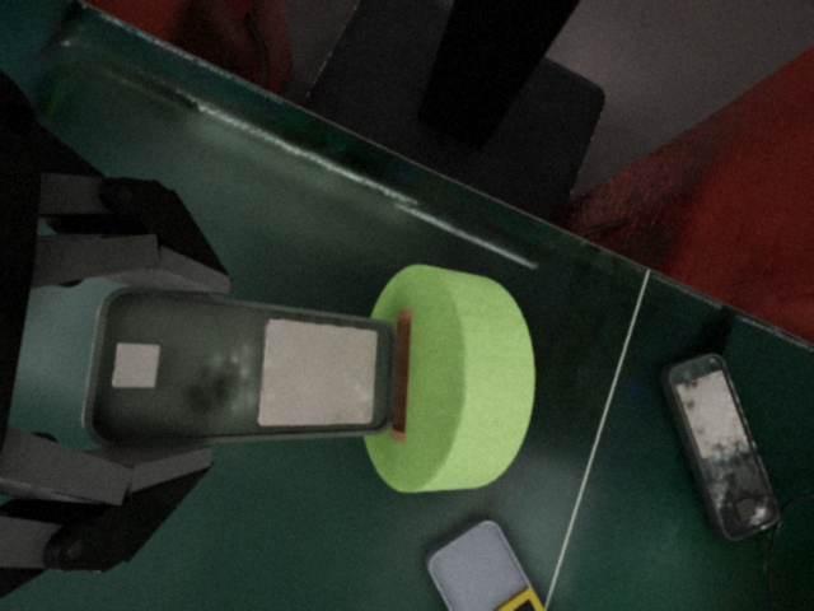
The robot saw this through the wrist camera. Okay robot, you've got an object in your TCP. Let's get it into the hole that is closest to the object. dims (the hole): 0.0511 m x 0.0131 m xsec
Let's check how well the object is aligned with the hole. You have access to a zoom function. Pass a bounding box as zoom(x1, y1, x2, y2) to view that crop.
zoom(0, 161, 450, 611)
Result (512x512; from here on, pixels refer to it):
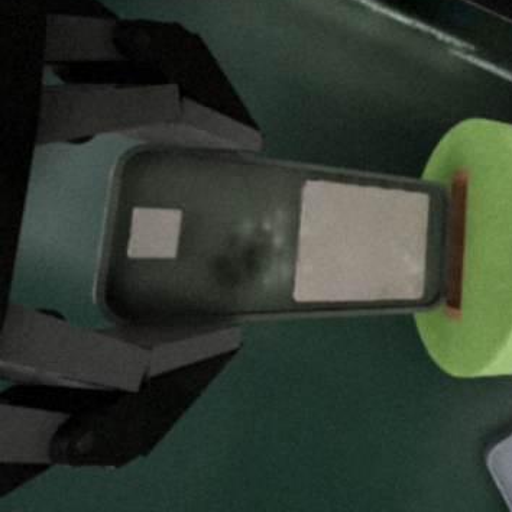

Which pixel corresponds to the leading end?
[441, 245]

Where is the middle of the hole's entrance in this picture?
[456, 242]

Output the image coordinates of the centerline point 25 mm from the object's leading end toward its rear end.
[387, 243]

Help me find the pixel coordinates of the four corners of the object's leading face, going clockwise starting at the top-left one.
[436, 195], [452, 194], [446, 299], [430, 296]

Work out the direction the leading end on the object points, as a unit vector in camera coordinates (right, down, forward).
[0.78, 0.13, 0.61]

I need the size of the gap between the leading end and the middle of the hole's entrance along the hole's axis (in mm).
3.9

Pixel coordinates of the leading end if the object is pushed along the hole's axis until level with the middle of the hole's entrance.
[450, 246]

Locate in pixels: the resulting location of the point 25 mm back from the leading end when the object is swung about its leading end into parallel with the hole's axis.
[382, 242]

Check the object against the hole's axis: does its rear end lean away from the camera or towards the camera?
Towards

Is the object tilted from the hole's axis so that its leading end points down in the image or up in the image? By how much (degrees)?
1° up

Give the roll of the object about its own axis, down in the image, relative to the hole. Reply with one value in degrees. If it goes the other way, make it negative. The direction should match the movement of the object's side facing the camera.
1

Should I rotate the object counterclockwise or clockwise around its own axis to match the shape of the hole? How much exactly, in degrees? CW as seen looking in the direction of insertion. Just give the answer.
1° counterclockwise

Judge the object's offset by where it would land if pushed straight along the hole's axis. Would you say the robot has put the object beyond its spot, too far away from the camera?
Yes
